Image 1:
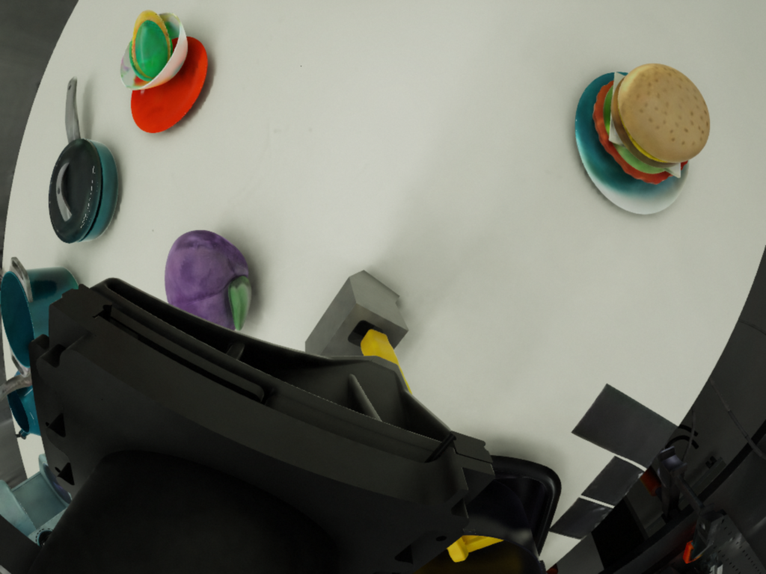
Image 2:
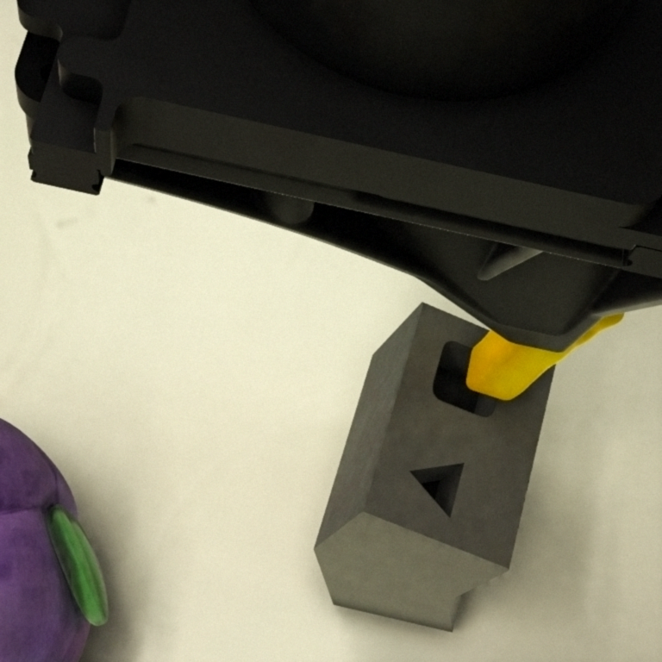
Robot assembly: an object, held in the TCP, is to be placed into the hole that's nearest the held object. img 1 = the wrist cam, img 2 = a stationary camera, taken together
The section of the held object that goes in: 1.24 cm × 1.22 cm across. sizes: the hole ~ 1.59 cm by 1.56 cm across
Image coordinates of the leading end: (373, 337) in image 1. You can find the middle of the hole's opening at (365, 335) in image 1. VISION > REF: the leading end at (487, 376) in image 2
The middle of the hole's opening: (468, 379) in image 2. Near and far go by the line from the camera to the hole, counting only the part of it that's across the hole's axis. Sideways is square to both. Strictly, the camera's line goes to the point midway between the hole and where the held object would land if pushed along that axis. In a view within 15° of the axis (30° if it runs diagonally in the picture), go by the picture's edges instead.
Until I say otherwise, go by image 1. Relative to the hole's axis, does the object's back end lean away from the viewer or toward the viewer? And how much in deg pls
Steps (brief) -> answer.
If it were straight, the object would be seen about 34° from end-on
It's seen about 34° from end-on
Its back end leans 34 - 34 = 0°
Answer: 0°
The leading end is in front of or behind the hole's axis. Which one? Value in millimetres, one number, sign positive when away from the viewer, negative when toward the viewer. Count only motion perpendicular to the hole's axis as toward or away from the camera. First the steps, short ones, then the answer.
Image 1: leading end at (373, 337), hole at (365, 335)
Image 2: leading end at (487, 376), hole at (468, 379)
Let g be the gap along the axis, d the offset away from image 1's camera, and s the offset to the right in image 1
s ≈ 3.5 mm
In image 1 it looks 2.3 mm out along the axis: 0.55 g + 0.84 d - 0.01 s = 2.3
In image 2 it looks 2.3 mm across the axis (down is positive): 0.98 d + 0.19 s = 2.3
Solving: g = 1.7 mm, d = 1.7 mm
Answer: 1.7
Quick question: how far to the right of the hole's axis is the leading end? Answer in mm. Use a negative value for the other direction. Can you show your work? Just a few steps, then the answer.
Leading end at (373, 337), hole at (365, 335)
Gap along the axis ≈ 1.8 mm
Pushed straight in, it lands at (372, 336)
Its miss has a component of 6.5 px to the right
Scale that way ≈ 1.83 px/mm
Offset = 6.5 / 1.83 = 3.6 mm
Answer: 3.6
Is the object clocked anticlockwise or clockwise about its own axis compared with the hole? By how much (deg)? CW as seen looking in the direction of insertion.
5° anticlockwise
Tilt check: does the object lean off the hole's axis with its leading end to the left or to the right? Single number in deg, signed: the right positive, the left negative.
-1
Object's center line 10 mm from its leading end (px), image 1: (376, 348)
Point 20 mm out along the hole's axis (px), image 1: (371, 356)
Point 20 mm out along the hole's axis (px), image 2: (505, 347)
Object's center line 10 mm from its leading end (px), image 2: (506, 361)
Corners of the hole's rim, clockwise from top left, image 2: (445, 336), (507, 362), (492, 421), (429, 395)
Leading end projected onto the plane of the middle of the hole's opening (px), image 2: (484, 379)
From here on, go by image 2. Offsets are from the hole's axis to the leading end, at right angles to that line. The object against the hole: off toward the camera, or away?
away
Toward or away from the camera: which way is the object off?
Away from the camera
